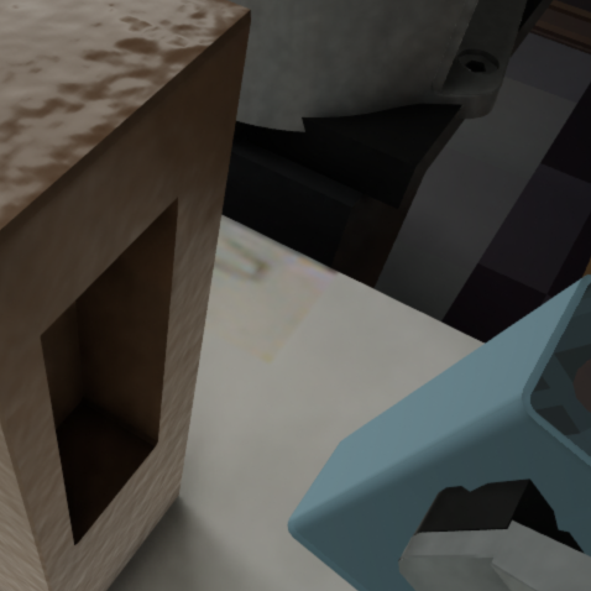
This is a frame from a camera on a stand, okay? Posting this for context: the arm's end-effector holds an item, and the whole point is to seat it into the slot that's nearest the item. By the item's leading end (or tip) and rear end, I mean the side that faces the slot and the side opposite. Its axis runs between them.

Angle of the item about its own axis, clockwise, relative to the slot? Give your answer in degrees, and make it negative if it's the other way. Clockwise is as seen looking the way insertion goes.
+1
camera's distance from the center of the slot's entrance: 12.4 cm
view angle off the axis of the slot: 71 degrees
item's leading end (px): [404, 423]
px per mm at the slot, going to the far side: 2.0
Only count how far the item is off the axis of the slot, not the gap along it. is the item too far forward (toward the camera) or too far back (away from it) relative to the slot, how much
too far back, 19.1 mm
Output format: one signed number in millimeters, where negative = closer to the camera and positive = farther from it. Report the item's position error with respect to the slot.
19.1
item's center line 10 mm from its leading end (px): [447, 458]
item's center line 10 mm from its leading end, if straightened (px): [456, 451]
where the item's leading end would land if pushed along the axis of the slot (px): [204, 315]
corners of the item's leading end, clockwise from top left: [343, 435], [587, 268], [515, 402], [281, 528]
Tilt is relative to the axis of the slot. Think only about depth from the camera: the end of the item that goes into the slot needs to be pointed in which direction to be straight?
Away from the camera
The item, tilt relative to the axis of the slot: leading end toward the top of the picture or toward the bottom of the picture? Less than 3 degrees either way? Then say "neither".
up
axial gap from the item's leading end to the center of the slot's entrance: 0.0429 m
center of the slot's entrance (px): [116, 405]
